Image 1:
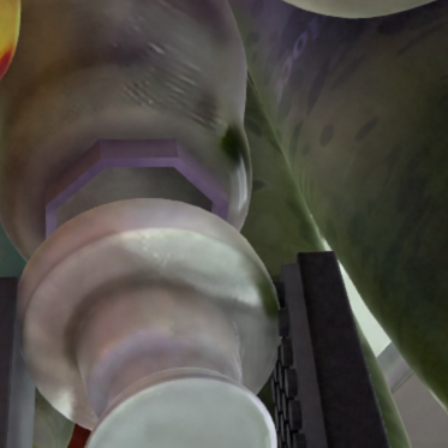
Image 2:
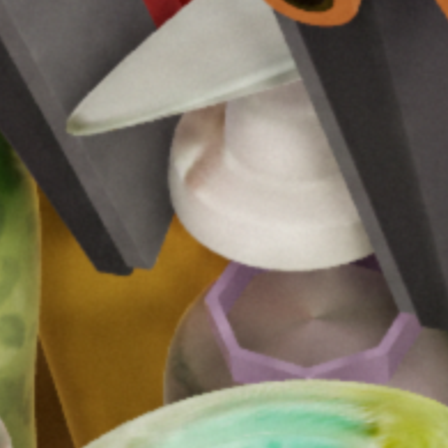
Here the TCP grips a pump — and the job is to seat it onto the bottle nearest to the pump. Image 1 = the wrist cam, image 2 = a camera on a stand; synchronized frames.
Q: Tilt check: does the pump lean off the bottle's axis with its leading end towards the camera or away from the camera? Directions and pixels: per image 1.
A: away
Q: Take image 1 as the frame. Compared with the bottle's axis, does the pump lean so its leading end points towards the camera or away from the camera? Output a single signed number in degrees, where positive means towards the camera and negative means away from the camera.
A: -2.4
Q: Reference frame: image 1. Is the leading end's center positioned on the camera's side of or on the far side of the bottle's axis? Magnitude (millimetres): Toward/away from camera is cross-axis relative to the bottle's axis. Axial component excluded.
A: 1.6 mm to the camera's side
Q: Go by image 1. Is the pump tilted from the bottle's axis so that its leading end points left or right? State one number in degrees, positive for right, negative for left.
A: -0.3
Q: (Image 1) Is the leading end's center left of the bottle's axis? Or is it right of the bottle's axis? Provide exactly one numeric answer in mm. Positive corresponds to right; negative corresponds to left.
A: -0.5
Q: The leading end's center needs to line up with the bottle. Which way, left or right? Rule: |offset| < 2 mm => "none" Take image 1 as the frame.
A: none
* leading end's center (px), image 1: (142, 304)
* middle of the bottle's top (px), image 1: (137, 236)
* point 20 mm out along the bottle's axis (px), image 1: (150, 329)
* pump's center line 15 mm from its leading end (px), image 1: (154, 383)
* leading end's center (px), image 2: (301, 186)
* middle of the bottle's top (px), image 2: (313, 297)
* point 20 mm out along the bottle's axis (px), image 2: (299, 177)
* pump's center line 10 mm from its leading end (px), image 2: (296, 120)
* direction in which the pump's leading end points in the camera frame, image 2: [0.07, 0.67, 0.74]
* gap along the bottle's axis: 17.0 mm
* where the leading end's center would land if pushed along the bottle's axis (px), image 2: (313, 287)
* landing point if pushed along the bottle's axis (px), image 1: (131, 227)
